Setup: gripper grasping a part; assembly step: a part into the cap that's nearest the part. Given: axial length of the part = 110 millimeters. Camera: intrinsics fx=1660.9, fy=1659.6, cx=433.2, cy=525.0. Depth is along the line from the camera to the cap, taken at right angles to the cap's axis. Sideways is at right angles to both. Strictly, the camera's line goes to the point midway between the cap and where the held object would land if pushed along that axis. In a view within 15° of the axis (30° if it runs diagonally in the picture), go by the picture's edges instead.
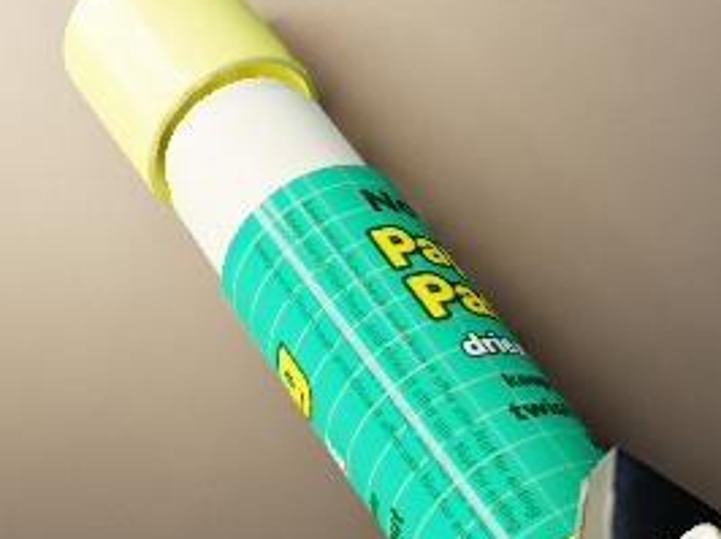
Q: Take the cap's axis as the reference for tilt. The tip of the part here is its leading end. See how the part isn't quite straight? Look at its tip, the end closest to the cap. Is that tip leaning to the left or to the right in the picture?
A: Right
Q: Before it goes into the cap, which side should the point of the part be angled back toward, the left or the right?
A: It should be angled back toward the left.
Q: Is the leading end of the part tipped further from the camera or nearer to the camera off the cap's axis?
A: further
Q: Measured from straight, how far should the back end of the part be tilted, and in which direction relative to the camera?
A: 3°, away from the camera
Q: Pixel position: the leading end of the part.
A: [236, 143]
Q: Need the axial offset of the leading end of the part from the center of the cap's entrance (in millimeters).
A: 3 mm
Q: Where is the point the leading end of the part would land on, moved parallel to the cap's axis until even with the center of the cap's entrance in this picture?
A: [228, 133]
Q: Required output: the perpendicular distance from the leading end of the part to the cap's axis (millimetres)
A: 2 mm
